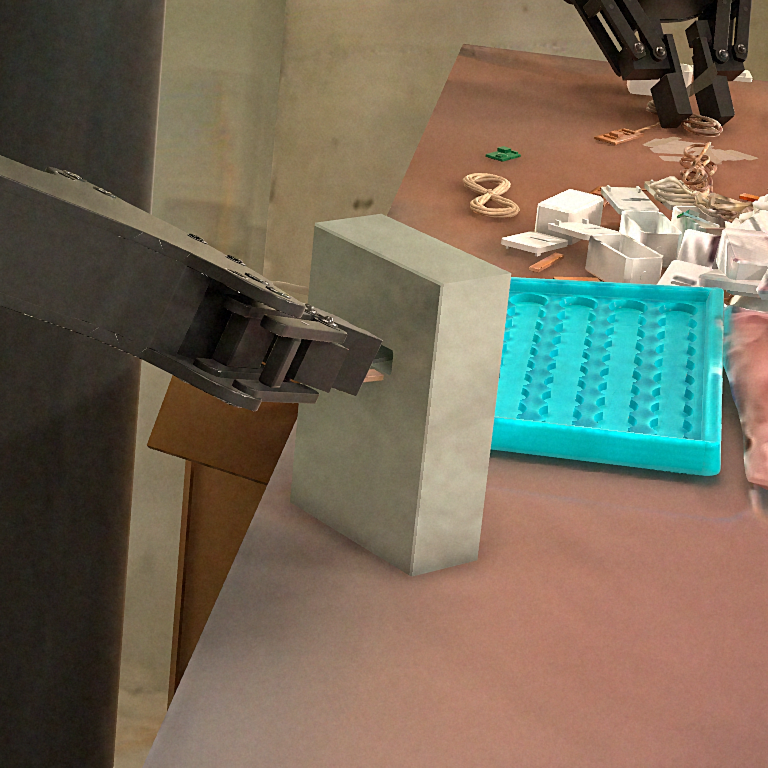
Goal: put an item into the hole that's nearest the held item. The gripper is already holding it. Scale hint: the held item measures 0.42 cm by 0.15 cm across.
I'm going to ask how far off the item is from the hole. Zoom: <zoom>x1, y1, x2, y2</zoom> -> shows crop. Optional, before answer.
<zoom>340, 310, 470, 440</zoom>
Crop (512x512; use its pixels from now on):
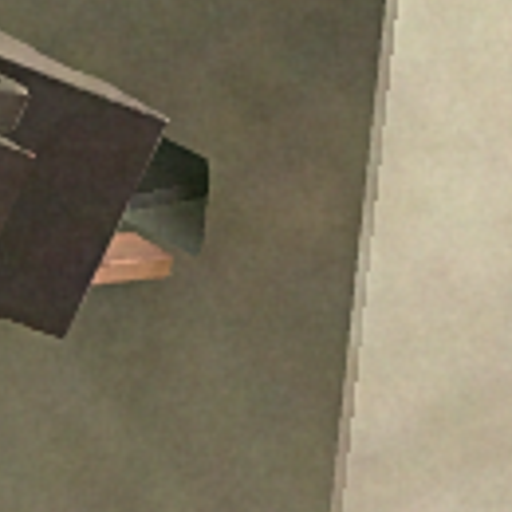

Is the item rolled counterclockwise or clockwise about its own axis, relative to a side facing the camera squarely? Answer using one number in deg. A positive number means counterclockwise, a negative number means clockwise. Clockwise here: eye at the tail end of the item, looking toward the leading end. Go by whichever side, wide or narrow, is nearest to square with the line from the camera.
-25

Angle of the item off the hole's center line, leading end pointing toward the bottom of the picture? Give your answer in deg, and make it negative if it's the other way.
+3

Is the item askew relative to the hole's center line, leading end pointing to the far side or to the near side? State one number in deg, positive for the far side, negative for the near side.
+2

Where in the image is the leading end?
(152,254)

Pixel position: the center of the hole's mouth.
(160,186)

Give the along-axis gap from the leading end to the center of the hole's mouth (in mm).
1.4

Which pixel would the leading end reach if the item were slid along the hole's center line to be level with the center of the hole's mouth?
(169,251)
